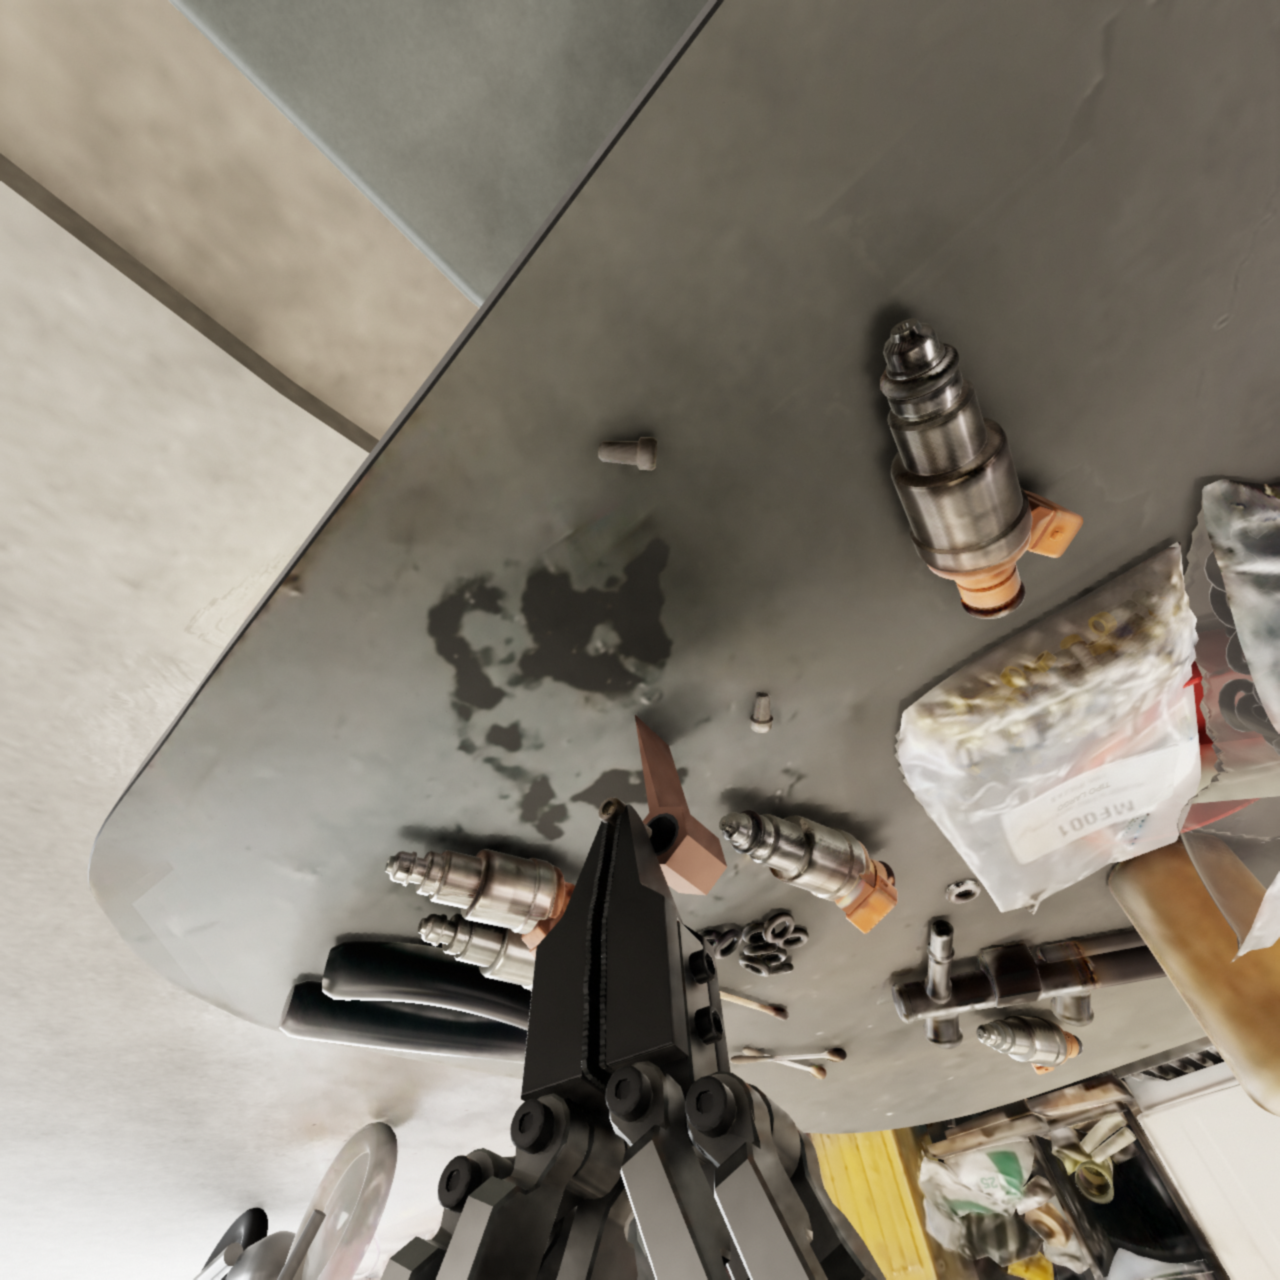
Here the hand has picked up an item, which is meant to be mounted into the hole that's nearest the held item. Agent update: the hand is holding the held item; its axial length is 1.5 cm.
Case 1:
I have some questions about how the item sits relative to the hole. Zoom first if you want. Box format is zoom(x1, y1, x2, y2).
zoom(590, 790, 710, 910)
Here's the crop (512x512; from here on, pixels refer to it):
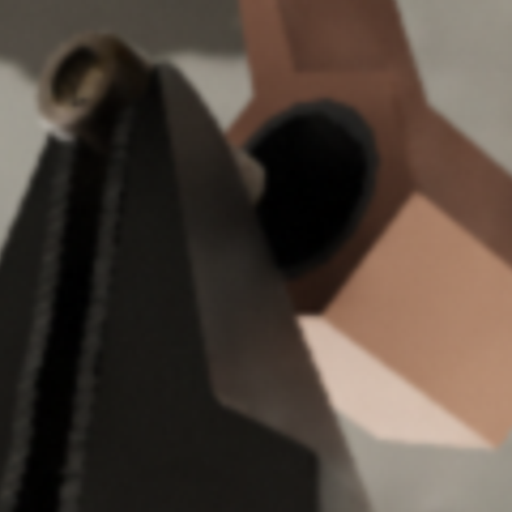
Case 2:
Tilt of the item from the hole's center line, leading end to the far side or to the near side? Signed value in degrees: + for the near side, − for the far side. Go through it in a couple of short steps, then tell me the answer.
Leading end at [245, 193]
10 mm back along its center line: [134, 117]
If it were straight, that would be at [142, 114]
The difference has a component of 5.0 px to the far side
At about 12.48 px/mm, that's 5.0 / 12.48 = 0.4 mm
Its back end leans asin(0.4 / 10) = 2° that way, so its leading end points to the near side
Final answer: 2
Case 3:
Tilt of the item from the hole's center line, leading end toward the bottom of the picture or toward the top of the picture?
up
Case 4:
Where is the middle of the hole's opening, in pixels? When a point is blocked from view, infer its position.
[295, 189]
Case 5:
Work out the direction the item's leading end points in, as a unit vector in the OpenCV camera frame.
[0.62, 0.58, 0.53]
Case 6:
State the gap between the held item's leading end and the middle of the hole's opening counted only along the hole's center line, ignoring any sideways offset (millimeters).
2.5
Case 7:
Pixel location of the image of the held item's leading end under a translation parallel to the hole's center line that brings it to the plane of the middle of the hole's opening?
[269, 212]
